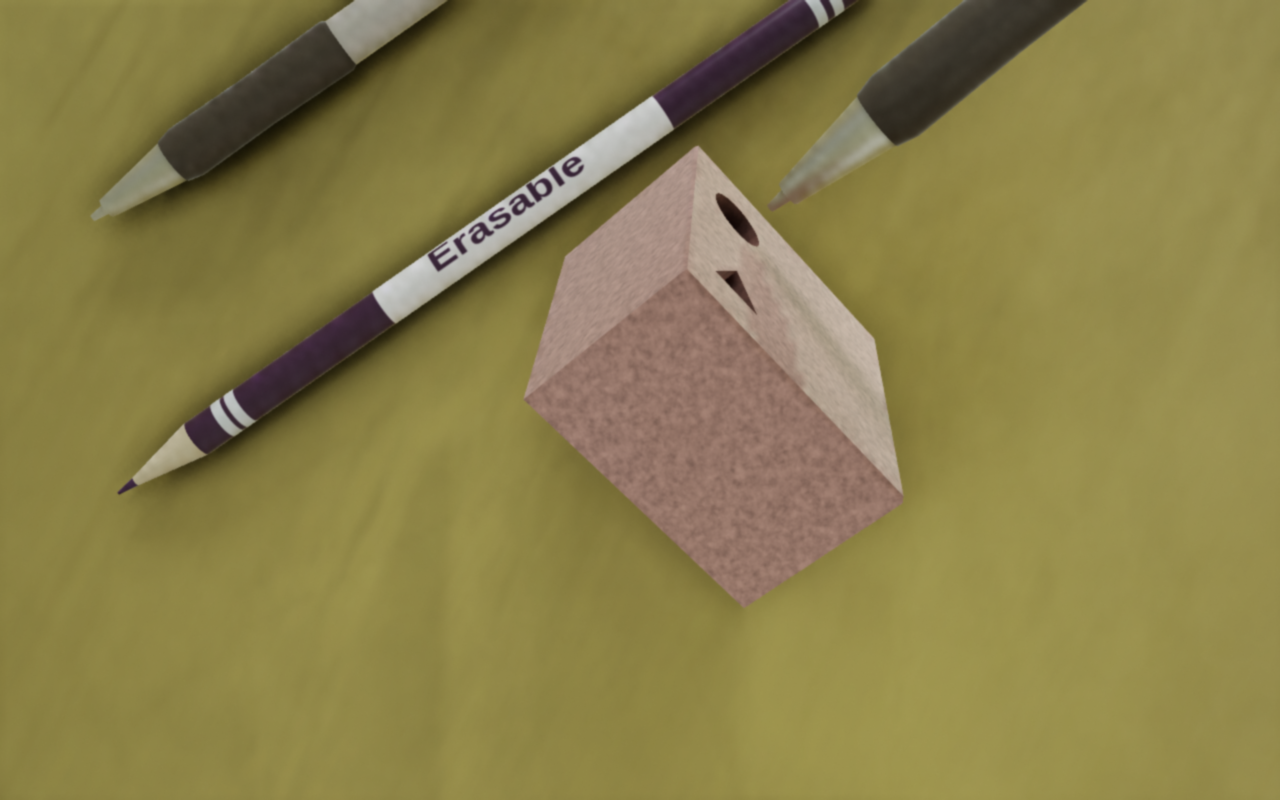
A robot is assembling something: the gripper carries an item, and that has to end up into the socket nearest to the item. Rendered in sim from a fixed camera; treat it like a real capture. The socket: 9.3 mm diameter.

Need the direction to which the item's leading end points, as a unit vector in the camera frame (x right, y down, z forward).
[-0.73, 0.58, 0.37]
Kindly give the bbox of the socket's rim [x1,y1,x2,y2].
[715, 193, 759, 246]
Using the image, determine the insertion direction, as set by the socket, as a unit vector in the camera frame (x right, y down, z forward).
[-0.74, 0.56, 0.38]
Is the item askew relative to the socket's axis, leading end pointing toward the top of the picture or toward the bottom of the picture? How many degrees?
1 deg down
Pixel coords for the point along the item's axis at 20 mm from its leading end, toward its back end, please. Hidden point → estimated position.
[885, 113]
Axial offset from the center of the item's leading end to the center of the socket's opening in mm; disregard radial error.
4.8 mm
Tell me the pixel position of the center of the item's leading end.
[769, 208]
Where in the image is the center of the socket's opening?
[737, 219]
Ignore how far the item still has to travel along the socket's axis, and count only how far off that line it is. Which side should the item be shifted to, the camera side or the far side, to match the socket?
The far side, 0.9 mm.
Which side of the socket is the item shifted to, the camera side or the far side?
The camera side, 0.9 mm.
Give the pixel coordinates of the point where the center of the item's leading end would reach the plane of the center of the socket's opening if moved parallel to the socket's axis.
[743, 229]
